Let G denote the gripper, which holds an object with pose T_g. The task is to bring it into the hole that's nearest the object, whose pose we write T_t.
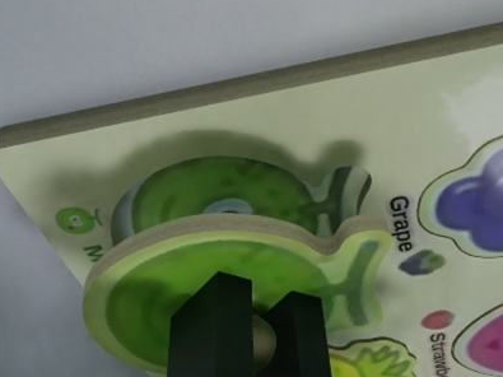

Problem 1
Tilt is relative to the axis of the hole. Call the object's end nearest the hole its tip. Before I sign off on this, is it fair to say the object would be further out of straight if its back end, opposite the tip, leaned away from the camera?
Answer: Yes
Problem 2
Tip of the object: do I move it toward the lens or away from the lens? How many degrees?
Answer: Away from the lens, 3.8°
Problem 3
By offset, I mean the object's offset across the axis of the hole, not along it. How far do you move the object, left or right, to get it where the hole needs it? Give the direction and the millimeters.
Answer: 0.6 mm right
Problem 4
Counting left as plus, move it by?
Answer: -0.6 mm
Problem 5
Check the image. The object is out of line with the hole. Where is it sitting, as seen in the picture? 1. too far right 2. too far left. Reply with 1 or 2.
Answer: 2
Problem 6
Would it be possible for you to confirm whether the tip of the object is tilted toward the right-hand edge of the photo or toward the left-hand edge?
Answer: It is tilted toward the left-hand edge.
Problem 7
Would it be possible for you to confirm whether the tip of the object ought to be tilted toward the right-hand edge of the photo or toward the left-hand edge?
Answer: It ought to be tilted toward the right-hand edge.
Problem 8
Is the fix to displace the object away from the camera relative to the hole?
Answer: Yes
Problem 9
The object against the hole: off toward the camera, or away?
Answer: toward the camera
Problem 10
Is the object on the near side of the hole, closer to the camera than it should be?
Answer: Yes
